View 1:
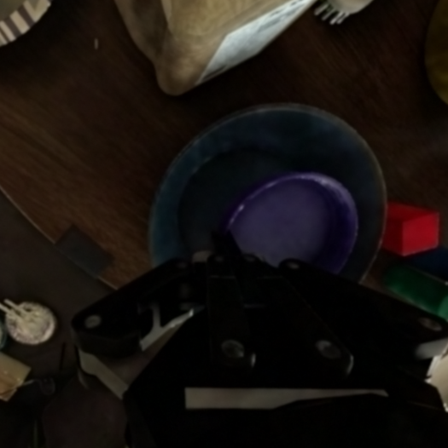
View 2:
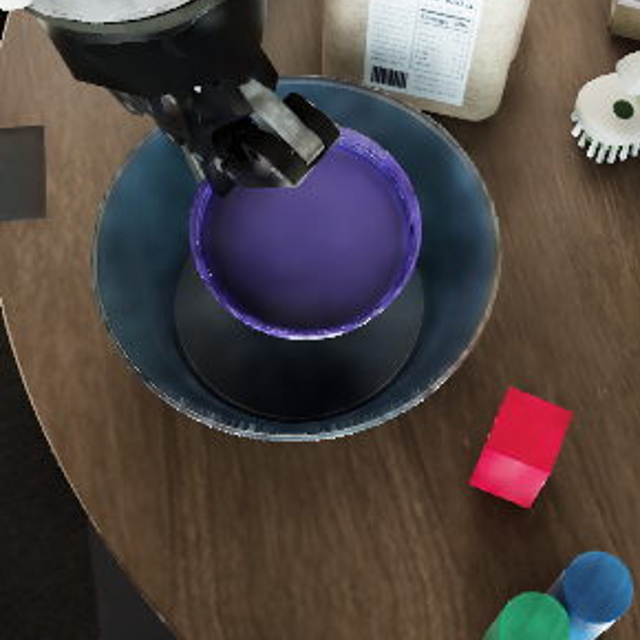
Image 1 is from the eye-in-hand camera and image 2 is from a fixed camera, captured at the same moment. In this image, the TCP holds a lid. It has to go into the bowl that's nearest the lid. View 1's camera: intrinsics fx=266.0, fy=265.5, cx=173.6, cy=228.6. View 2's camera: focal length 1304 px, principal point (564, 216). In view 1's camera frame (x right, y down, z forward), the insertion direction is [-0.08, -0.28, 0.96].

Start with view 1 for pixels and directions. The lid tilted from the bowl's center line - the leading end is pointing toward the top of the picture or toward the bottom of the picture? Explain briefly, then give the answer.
Leading end at (276, 237)
10 mm back along its center line: (284, 243)
If it were straight, that would be at (283, 242)
The difference has a component of 1.6 px toward the bottom of the picture
At about 1.46 px/mm, that's 1.6 / 1.46 = 1.1 mm
Its rear end leans asin(1.1 / 10) = 6° that way, so its leading end points toward the top of the picture
Answer: Up
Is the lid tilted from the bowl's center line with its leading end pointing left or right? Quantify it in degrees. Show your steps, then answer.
Leading end at (276, 237)
10 mm back along its center line: (284, 243)
If it were straight, that would be at (283, 242)
The difference has a component of 1.4 px right
At about 1.48 px/mm, that's 1.4 / 1.48 = 0.9 mm
Its rear end leans asin(0.9 / 10) = 5° that way, so its leading end points left
Answer: Left, 5°
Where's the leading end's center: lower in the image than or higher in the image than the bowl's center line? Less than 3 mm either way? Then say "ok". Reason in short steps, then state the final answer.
Leading end at (276, 237), bowl at (268, 236)
Gap along the axis ≈ 9.1 mm
Pushed straight in, it lands at (271, 233)
Its miss has a component of 2.4 px toward the top of the picture
Scale that way ≈ 1.33 px/mm
Offset = 2.4 / 1.33 = 1.8 mm
Answer: ok
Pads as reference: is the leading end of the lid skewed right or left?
Left
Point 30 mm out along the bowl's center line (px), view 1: (288, 250)
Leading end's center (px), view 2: (307, 236)
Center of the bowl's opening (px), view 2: (300, 246)
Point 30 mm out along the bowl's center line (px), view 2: (301, 215)
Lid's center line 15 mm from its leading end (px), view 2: (307, 226)
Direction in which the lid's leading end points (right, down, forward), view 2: [-0.19, 0.32, 0.93]
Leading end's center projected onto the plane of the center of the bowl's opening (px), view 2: (306, 246)
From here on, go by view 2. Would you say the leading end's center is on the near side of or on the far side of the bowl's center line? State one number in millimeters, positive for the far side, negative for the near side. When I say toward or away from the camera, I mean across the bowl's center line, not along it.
+0.2
